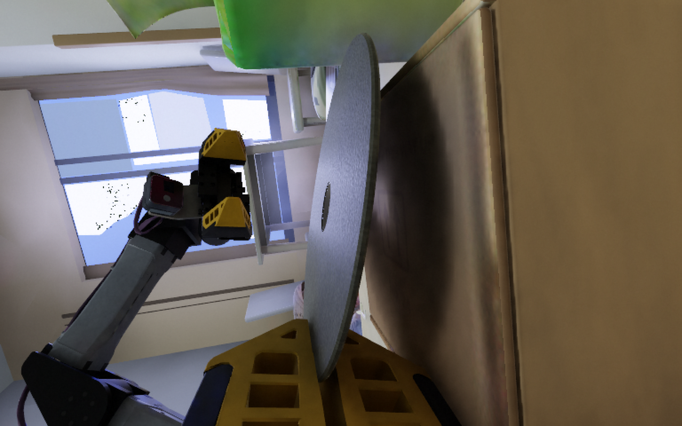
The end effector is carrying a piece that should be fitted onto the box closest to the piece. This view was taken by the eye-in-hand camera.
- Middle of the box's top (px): [392, 245]
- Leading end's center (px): [333, 207]
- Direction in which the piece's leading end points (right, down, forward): [0.98, 0.13, 0.18]
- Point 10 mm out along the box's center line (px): [361, 249]
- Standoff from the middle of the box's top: 16.1 mm
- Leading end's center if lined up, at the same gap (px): [341, 252]
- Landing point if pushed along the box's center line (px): [382, 201]
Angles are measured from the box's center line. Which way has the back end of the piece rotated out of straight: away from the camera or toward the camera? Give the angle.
Toward the camera, 3°
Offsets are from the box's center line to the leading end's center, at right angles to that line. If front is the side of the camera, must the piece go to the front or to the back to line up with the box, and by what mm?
To the front, 4.8 mm.
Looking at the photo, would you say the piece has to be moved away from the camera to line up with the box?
No
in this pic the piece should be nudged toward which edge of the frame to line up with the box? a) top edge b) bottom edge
b
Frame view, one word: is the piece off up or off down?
up
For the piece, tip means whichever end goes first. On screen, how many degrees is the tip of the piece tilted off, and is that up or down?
14°, down
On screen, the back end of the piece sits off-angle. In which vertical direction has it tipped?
Up
